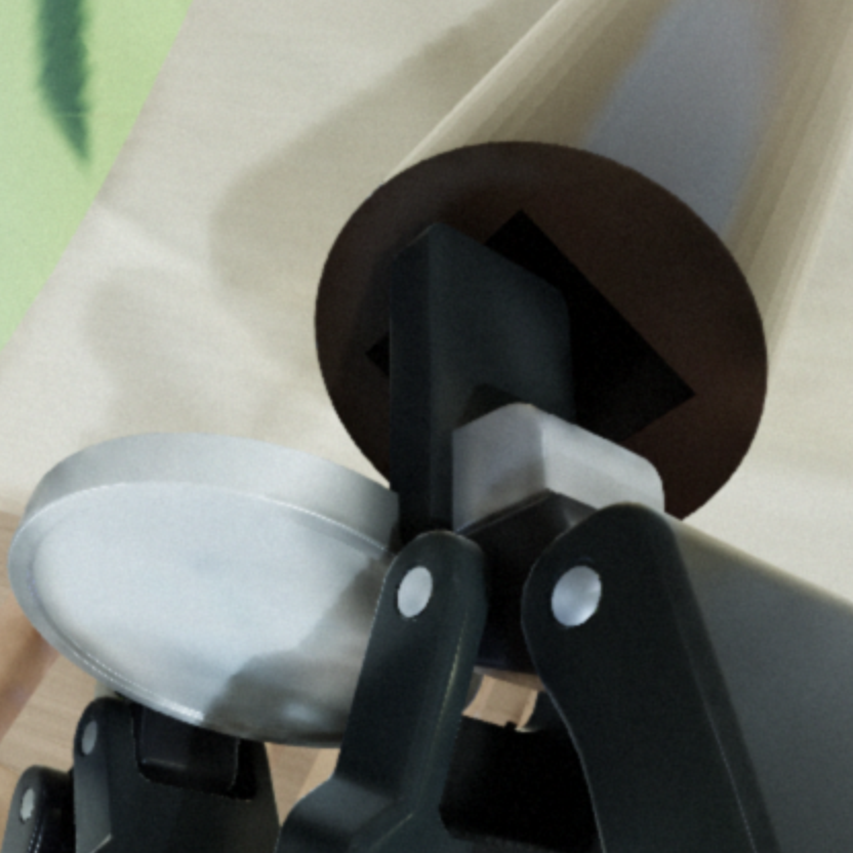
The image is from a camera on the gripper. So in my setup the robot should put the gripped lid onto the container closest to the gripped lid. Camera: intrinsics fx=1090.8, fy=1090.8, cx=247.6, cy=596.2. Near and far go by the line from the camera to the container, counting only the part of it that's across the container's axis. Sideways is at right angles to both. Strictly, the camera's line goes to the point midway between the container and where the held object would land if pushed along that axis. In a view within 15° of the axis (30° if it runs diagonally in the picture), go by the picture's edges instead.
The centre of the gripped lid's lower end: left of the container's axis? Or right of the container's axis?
left

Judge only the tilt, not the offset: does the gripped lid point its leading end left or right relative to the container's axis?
left

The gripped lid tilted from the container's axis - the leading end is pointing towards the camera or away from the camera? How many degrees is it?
7 degrees towards

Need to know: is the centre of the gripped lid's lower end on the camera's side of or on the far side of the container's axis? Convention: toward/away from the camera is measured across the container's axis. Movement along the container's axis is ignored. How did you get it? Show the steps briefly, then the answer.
Leading end at (252, 589), container at (519, 372)
Gap along the axis ≈ 31.2 mm
Pushed straight on, it lands at (359, 445)
Its miss has a component of 148.5 px away from the camera
Scale that way ≈ 6.24 px/mm
Offset = 148.5 / 6.24 = 23.8 mm
Final answer: far side

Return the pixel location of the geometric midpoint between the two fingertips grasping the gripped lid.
(324, 371)

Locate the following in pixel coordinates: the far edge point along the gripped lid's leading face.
(193, 677)

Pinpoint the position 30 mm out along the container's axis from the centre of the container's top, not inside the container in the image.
(426, 522)

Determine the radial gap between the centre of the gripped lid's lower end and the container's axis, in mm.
26.5
